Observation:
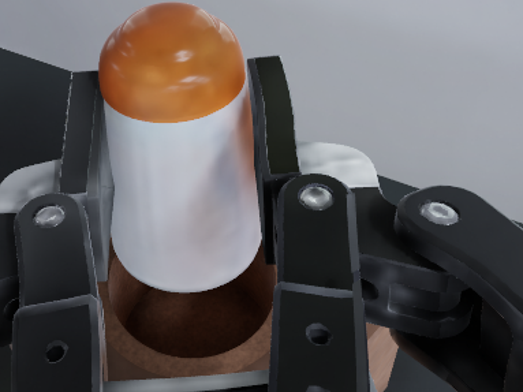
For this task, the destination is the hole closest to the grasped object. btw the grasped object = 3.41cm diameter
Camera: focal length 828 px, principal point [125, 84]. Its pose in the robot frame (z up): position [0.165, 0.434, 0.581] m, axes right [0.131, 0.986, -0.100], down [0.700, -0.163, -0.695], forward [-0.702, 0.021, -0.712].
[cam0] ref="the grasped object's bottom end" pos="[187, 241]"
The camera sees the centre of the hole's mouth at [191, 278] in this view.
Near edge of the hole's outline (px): [198, 358]
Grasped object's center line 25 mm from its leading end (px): [179, 159]
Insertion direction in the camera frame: [0.10, 0.69, 0.71]
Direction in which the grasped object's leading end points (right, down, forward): [0.11, 0.80, 0.58]
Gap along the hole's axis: 4.1 mm
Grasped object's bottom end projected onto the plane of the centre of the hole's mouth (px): [188, 251]
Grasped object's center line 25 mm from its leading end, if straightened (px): [181, 174]

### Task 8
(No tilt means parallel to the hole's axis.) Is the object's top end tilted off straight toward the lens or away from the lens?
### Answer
Away from the lens, 10 degrees.

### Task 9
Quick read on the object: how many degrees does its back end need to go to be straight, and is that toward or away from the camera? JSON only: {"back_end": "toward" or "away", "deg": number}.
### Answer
{"back_end": "toward", "deg": 10}

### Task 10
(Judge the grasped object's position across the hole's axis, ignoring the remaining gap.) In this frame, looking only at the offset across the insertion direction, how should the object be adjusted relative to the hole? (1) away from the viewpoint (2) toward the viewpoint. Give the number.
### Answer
2

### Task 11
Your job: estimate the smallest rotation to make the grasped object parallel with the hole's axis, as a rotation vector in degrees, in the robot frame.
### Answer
[1, 10, 0]

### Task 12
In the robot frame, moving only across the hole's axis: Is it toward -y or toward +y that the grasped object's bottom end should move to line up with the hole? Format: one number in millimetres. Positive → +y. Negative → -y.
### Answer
-0.6

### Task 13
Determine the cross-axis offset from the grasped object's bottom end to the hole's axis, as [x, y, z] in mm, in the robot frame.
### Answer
[7.4, -0.6, 0.0]
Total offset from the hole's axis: 7.4 mm
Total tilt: 10°
